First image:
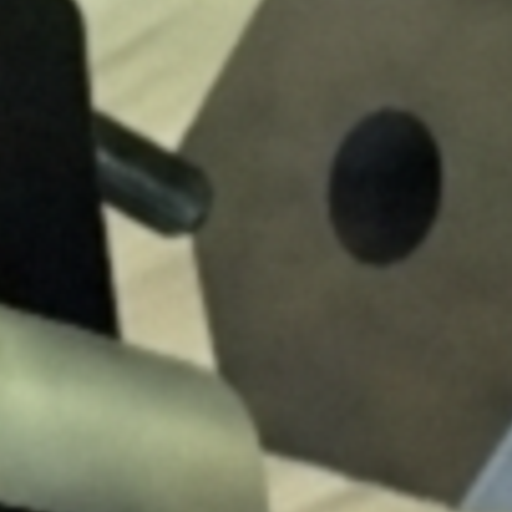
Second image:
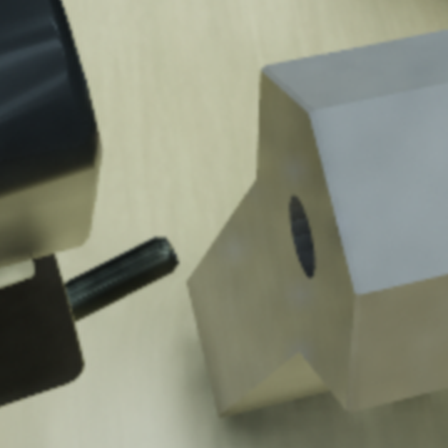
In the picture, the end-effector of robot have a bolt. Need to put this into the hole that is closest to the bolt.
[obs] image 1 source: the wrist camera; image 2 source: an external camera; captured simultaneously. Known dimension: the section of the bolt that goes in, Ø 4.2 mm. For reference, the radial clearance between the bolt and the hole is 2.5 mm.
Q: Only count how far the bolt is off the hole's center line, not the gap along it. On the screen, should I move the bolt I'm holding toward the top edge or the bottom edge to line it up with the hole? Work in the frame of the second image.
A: bottom

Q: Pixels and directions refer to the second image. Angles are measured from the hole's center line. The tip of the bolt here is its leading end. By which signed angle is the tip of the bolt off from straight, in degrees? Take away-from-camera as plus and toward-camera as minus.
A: -16.1°

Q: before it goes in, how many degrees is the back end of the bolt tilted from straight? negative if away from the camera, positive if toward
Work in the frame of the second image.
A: -16.1°

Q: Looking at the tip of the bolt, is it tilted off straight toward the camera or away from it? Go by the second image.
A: Toward

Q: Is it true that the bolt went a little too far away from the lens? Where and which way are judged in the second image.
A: No

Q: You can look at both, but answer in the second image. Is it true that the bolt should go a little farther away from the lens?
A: Yes

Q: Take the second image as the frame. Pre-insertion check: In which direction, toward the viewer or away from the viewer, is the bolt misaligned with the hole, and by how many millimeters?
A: Toward the viewer, 2.7 mm

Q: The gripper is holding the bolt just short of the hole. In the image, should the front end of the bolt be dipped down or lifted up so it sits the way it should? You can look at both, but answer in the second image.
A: down

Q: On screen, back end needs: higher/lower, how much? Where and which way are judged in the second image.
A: Higher, 14.5°
